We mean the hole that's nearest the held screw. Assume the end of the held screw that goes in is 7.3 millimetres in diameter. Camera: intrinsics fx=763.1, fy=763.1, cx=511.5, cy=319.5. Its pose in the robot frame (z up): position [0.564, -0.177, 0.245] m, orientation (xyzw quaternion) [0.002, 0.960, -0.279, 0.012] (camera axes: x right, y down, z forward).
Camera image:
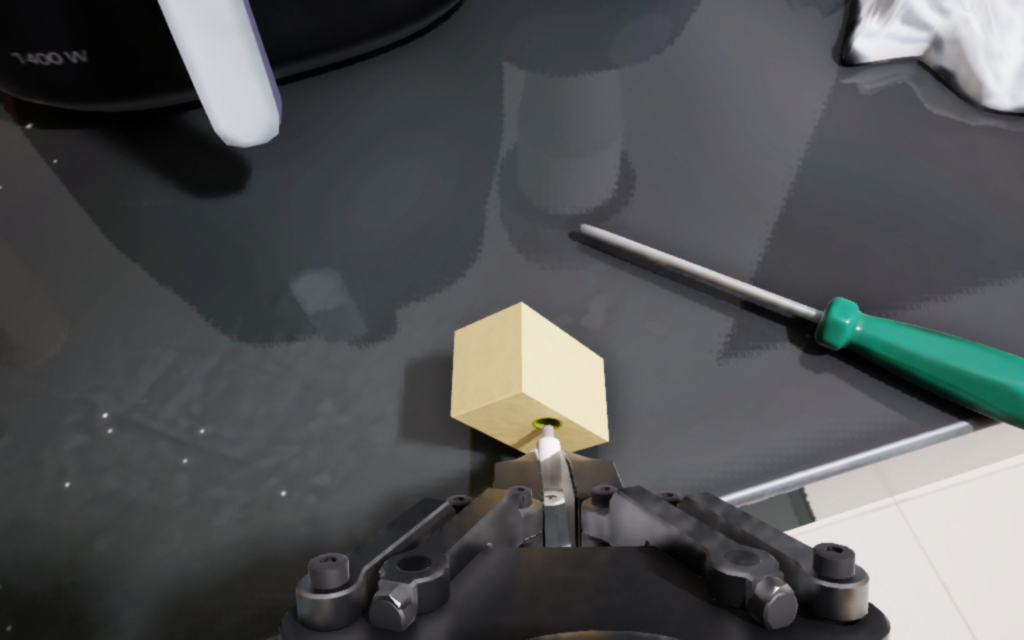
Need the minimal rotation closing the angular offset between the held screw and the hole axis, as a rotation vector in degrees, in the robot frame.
[-3, 0, -1]
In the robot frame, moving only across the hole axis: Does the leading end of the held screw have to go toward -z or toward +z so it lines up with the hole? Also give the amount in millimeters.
+z, 0.7 mm
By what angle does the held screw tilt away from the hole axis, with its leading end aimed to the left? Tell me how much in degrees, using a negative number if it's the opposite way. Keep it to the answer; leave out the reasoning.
1
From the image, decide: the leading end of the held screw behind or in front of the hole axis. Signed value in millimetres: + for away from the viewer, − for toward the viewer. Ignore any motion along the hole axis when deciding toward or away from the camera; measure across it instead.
0.7
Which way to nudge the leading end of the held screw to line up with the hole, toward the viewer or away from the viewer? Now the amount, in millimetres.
toward, 0.7 mm
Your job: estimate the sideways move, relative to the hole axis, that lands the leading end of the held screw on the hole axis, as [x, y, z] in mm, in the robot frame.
[0.0, 0.0, 0.7]
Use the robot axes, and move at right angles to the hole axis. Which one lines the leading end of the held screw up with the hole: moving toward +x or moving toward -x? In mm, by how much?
0.0 mm
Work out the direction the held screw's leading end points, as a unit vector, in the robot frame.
[0.01, -1.00, -0.06]
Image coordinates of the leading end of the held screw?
[547, 426]
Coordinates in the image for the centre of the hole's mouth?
[547, 423]
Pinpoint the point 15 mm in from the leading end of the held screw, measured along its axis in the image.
[549, 471]
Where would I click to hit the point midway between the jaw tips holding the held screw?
[548, 454]
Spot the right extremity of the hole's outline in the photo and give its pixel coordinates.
[560, 423]
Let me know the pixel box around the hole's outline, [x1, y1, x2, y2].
[534, 418, 560, 429]
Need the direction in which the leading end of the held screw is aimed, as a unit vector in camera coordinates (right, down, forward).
[-0.01, -0.81, 0.58]
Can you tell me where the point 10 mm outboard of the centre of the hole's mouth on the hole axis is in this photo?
[548, 454]
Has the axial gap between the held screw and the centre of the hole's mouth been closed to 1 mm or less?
yes
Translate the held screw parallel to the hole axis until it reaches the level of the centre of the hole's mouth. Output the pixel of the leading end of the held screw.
[547, 424]
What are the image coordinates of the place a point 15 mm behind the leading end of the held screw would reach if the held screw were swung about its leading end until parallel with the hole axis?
[548, 473]
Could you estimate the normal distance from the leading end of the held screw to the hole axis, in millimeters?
0.7 mm
